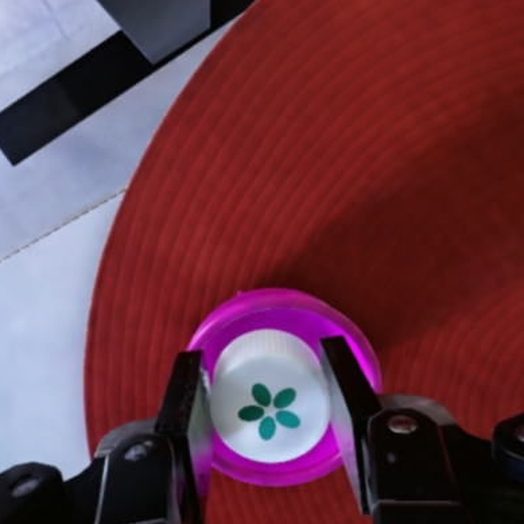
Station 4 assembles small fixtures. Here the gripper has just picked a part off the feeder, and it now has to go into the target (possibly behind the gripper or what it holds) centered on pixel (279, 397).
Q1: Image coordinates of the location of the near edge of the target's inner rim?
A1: (258, 310)

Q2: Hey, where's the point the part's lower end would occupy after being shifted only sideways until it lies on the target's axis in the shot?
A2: (281, 406)

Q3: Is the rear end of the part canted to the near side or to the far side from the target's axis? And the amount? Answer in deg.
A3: 1.3 deg to the near side

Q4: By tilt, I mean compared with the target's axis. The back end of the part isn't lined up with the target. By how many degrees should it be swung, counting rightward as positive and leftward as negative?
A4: +3.6°

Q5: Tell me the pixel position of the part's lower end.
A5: (267, 379)

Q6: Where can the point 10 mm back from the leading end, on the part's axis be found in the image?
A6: (269, 398)

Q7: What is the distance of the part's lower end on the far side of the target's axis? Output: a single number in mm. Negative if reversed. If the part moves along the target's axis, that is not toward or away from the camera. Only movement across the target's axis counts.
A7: -9.0

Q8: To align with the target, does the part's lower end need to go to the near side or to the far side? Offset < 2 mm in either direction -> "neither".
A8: far side

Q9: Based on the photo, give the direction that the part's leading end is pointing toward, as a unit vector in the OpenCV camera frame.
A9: [0.05, -0.20, 0.98]

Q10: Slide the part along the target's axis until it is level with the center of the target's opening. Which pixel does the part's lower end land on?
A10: (265, 371)
